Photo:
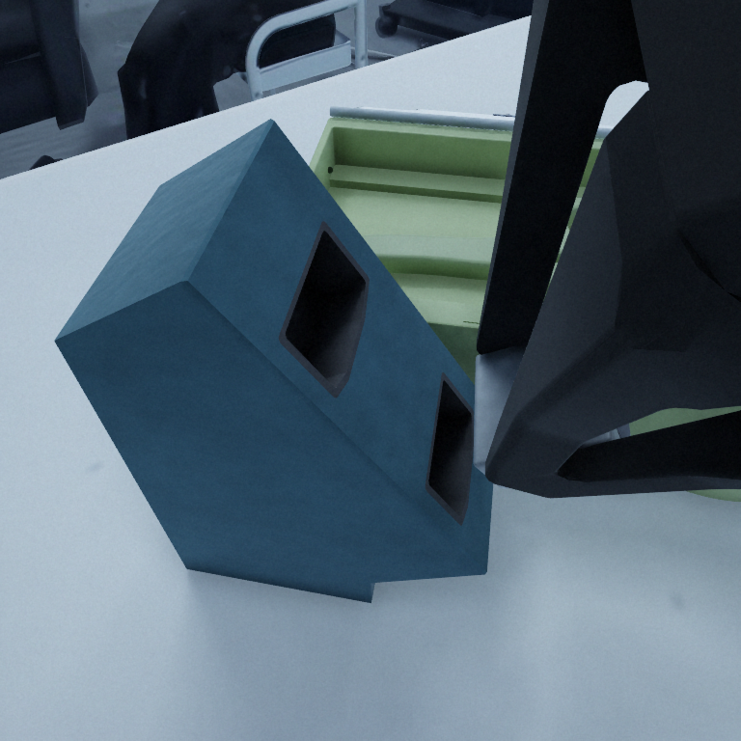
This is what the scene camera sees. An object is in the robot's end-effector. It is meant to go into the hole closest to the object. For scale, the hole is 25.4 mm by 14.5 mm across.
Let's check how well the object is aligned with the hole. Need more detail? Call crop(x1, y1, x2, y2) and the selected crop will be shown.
crop(250, 260, 560, 570)
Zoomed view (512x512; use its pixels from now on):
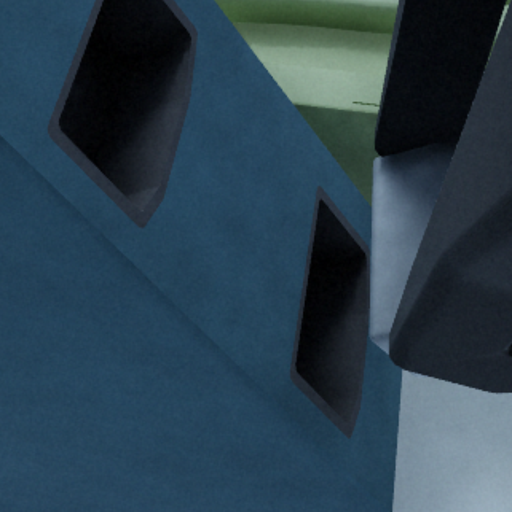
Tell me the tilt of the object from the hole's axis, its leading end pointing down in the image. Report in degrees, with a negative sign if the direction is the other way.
-0.3
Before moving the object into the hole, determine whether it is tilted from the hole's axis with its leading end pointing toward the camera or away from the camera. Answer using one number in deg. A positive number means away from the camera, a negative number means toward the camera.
0.5
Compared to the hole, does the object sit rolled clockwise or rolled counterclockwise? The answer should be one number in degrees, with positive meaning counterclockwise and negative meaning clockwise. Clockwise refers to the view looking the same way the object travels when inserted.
8.7
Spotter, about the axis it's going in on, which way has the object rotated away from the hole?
Counterclockwise
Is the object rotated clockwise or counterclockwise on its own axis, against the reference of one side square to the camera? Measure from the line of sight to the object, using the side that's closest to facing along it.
Clockwise
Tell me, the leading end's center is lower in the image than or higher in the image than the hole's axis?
Higher
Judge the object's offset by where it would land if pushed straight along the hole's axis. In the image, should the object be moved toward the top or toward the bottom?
Bottom
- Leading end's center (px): (393, 267)
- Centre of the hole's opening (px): (336, 310)
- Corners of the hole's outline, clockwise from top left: (319, 196), (371, 261), (354, 431), (294, 370)
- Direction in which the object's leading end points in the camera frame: [-0.81, 0.23, 0.53]
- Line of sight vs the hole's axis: 64.0 deg
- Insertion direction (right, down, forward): [-0.82, 0.24, 0.52]
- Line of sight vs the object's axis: 66.9 deg
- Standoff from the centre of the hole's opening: 8.0 mm
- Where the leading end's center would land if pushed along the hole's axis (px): (335, 279)
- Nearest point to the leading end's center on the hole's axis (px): (395, 298)
